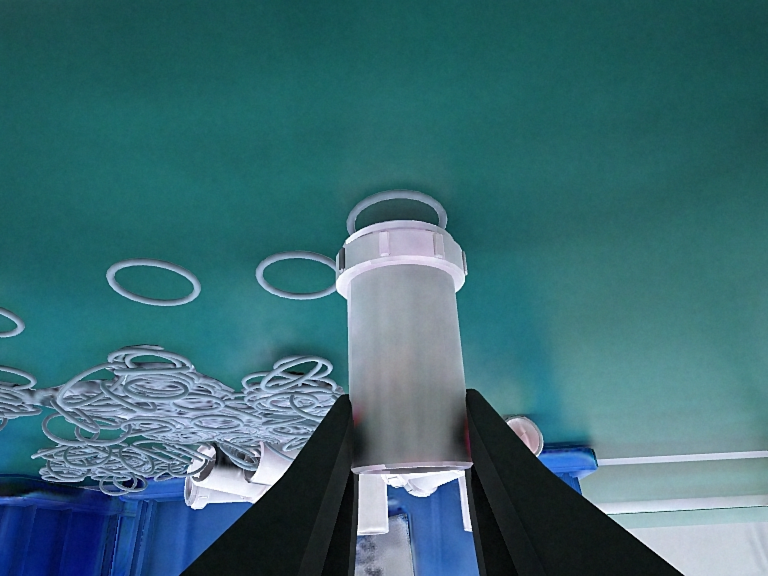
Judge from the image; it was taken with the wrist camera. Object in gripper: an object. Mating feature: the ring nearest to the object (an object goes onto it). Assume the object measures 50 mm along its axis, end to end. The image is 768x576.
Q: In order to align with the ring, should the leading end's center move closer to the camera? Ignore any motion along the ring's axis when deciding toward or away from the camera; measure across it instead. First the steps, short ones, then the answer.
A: Leading end at [398, 247], ring at [396, 227]
Gap along the axis ≈ 4.6 mm
Pushed straight on, it lands at [397, 231]
Its miss has a component of 4.1 px farther from the camera
Scale that way ≈ 2.47 px/mm
Offset = 4.1 / 2.47 = 1.7 mm
Answer: Yes

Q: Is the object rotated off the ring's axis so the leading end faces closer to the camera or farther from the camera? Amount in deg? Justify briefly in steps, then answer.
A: Leading end at [398, 247]
50 mm back along its center line: [411, 468]
If it were straight, that would be at [413, 464]
The difference has a component of 5.9 px farther from the camera
At about 0.99 px/mm, that's 5.9 / 0.99 = 6.0 mm
Its rear end leans asin(6.0 / 50) = 7° that way, so its leading end points closer to the camera
Answer: Closer, 7 deg

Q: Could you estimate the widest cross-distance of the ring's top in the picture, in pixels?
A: 101 px

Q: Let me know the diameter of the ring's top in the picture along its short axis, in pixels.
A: 61 px

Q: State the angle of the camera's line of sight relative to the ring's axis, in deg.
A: 53 deg

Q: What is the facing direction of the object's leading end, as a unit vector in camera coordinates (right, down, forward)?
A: [-0.04, -0.92, 0.39]

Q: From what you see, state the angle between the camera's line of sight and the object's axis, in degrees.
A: 62 deg
